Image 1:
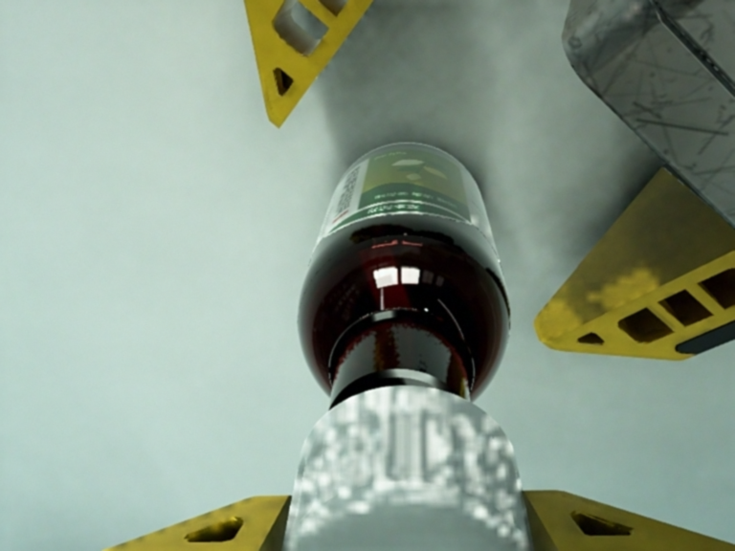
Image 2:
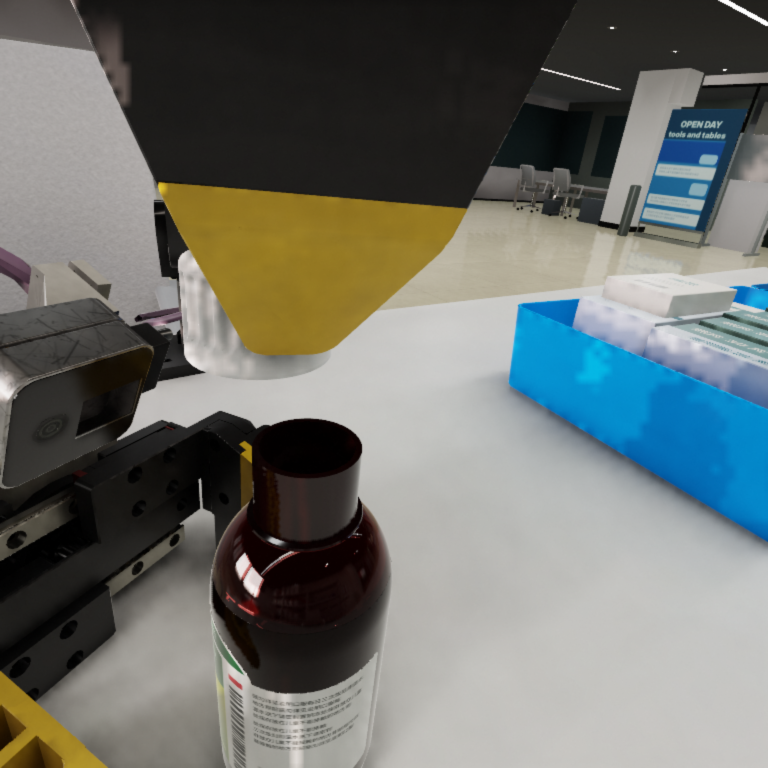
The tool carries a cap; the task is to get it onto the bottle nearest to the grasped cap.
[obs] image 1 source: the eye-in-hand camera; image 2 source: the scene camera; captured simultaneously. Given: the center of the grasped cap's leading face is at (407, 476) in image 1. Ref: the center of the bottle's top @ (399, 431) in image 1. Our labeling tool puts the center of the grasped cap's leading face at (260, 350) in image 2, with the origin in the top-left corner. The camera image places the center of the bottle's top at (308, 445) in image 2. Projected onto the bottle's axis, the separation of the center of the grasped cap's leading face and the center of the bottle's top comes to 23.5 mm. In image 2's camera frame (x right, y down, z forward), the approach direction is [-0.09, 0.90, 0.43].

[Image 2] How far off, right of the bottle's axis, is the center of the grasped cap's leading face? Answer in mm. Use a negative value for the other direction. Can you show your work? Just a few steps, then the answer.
Leading end at (260, 350), bottle at (308, 445)
Gap along the axis ≈ 23.5 mm
Pushed straight on, it lands at (261, 445)
Its miss has a component of 46.2 px left
Scale that way ≈ 4.37 px/mm
Offset = 46.2 / 4.37 = 10.6 mm
Answer: -10.6

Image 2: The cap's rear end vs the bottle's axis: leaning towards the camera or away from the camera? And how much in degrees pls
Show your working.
If it were straight, the cap would be seen about 68° from end-on
It's seen about 68° from end-on
Its rear end leans 68 - 68 = 0°
Answer: 0°
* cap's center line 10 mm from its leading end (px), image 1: (407, 531)
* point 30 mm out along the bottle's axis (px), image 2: (311, 323)
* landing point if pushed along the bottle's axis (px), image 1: (408, 381)

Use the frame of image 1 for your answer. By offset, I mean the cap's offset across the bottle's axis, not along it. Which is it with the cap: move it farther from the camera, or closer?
Move it farther from the camera, 10.5 mm.
